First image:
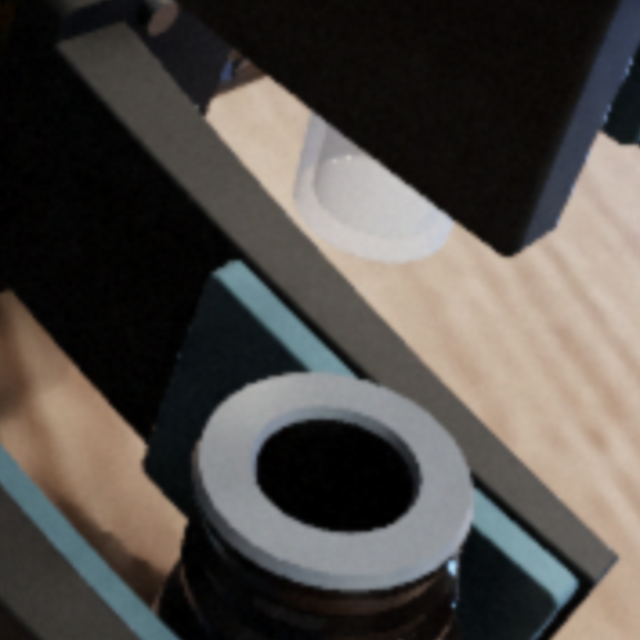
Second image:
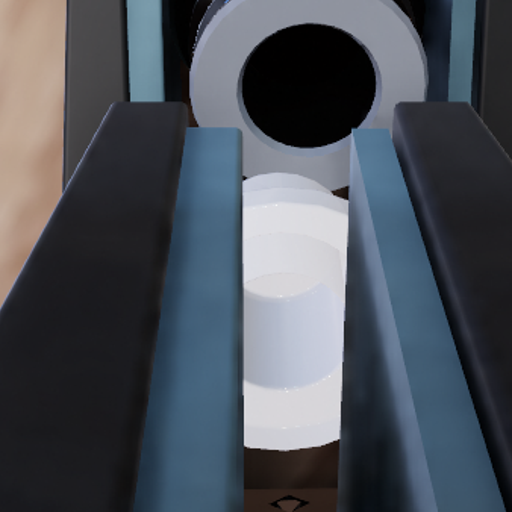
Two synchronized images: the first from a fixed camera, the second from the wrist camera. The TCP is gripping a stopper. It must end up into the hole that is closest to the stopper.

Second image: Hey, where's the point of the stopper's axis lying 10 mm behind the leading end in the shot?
(282, 313)
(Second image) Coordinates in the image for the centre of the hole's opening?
(309, 92)
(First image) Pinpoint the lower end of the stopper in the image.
(371, 209)
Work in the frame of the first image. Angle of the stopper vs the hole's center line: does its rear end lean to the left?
No
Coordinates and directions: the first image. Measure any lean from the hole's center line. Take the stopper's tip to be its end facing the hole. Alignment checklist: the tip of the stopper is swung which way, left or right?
left
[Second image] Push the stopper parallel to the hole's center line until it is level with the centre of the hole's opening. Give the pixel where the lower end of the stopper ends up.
(271, 127)
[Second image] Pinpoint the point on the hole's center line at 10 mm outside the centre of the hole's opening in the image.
(317, 148)
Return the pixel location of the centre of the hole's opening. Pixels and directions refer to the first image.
(336, 467)
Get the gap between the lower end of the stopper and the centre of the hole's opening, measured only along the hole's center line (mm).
18
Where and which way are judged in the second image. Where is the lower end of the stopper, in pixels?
(278, 238)
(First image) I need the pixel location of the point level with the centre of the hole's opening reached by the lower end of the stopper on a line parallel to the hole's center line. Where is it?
(329, 421)
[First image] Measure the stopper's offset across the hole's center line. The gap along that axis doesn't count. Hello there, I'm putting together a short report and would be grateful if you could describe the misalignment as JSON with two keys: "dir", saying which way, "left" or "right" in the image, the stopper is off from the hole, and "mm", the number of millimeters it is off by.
{"dir": "left", "mm": 1}
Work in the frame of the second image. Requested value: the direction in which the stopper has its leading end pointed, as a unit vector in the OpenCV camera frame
[-0.01, -0.44, 0.90]
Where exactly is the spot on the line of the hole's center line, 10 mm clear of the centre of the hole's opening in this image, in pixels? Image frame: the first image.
(358, 352)
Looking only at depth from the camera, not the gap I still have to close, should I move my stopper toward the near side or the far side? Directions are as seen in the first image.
Toward the near side.
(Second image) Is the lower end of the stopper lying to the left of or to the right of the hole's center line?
Left
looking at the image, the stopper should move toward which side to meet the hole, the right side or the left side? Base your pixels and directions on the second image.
the right side
